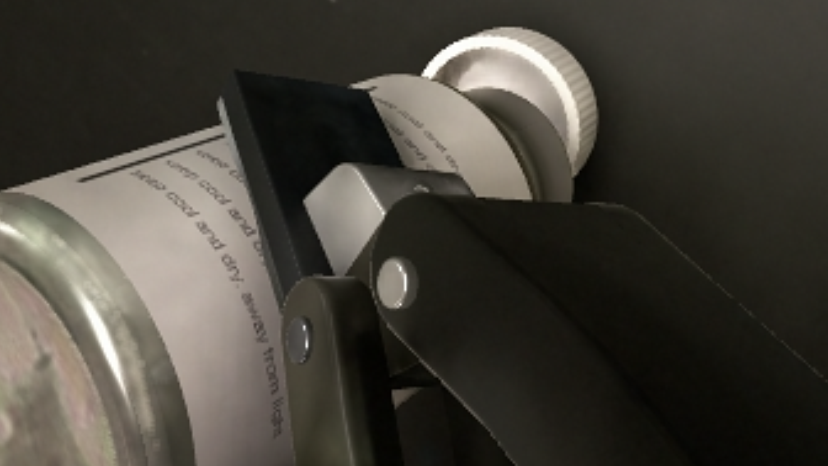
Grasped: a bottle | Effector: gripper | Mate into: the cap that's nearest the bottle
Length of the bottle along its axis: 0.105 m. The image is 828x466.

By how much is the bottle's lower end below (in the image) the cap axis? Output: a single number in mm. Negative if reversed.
4.7

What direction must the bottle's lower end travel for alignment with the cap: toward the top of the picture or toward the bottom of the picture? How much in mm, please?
4.7 mm up

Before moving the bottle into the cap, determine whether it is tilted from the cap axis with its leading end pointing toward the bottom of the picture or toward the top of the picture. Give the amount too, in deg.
1° up

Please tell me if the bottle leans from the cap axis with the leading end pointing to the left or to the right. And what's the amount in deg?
10° right

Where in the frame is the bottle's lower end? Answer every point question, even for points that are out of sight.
[496, 172]

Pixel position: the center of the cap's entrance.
[492, 125]

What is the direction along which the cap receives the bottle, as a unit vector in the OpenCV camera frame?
[0.41, -0.18, 0.89]

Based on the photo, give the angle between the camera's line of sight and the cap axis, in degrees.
27

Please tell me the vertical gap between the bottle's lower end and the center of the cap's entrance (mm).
16.6

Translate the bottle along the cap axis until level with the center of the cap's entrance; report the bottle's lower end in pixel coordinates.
[525, 150]
